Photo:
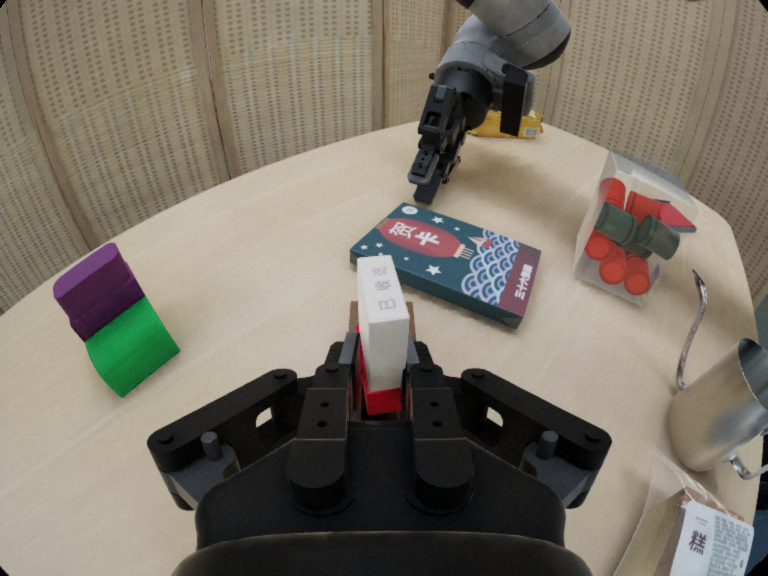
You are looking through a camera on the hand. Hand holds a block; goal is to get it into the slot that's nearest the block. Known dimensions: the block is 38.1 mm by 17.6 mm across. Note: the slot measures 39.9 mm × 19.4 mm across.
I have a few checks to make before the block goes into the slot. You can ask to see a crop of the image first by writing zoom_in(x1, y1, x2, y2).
zoom_in(270, 240, 510, 480)
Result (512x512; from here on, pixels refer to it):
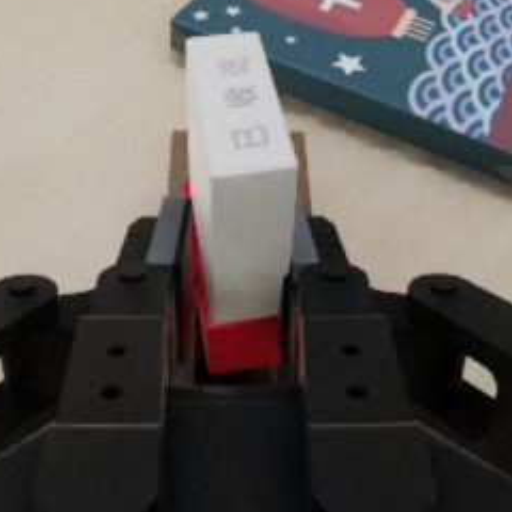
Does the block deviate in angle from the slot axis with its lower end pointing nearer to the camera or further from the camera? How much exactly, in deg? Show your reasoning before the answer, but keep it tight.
If it were straight, the block would be seen about 29° from end-on
It's seen about 30° from end-on
Its tail end leans 30 - 29 = 1° further from the camera, so its lower end points nearer to the camera
Answer: nearer, 1°
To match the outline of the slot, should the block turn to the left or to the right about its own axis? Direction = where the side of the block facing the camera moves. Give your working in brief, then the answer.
Across its lower end, its midline runs from (197, 301) to (270, 291)
Matched to the slot, that would run from (196, 296) to (271, 296)
So it's rolled about 9° to the right
Answer: left
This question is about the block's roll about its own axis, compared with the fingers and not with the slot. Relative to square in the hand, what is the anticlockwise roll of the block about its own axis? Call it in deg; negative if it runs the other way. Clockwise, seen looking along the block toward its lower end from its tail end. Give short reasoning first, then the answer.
Across its lower end, its midline runs from (197, 301) to (270, 291)
Square in the fingers, that would run from (196, 296) to (271, 296)
So it's rolled about 9° anticlockwise
Answer: +9
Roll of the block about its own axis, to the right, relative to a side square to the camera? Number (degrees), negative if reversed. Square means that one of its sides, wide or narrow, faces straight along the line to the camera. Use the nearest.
+10
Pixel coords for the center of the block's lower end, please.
(234, 297)
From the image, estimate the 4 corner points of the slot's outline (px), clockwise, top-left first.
(195, 242), (269, 242), (276, 384), (191, 385)
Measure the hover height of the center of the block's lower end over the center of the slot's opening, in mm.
6.3 mm
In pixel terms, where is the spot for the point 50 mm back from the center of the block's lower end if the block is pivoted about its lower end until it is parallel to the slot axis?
(237, 159)
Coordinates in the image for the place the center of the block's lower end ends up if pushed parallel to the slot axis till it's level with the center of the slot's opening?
(233, 309)
